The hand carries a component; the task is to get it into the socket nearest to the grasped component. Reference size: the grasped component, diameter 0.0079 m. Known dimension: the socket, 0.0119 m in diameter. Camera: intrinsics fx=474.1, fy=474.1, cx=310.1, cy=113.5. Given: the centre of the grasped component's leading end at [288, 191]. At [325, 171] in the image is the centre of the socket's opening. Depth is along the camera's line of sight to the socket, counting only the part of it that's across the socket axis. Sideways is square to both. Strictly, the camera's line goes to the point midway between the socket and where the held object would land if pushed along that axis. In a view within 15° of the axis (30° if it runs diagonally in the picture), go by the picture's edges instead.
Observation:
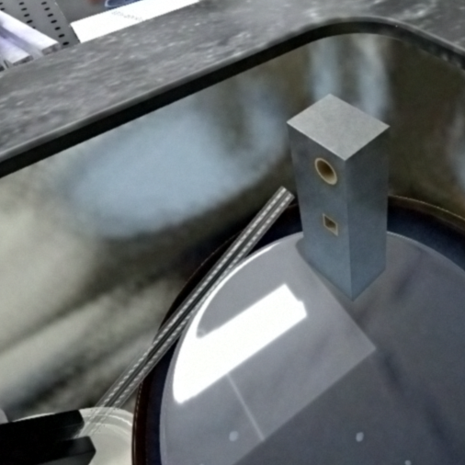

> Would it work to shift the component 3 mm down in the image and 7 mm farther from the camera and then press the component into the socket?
Not yet. That move goes the wrong way. Swing the component's tail end 13° up in the image and 18° closer to the camera, pivoting on its leading end. Move the component 3 mm down in the image and 7 mm closer to the camera. Then push it straight in.

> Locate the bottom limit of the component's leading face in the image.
[294, 197]

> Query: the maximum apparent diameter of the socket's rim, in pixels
26 px

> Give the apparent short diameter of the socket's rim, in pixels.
12 px

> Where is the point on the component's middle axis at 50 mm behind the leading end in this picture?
[212, 281]

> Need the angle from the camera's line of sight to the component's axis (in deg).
85°

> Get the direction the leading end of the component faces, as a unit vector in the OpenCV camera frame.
[0.64, -0.73, 0.23]

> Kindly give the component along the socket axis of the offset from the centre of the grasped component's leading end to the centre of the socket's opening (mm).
18 mm

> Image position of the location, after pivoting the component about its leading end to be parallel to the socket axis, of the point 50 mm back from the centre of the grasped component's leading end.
[195, 261]

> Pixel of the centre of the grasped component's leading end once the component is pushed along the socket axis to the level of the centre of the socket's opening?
[316, 170]

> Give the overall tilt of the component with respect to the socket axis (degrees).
22°
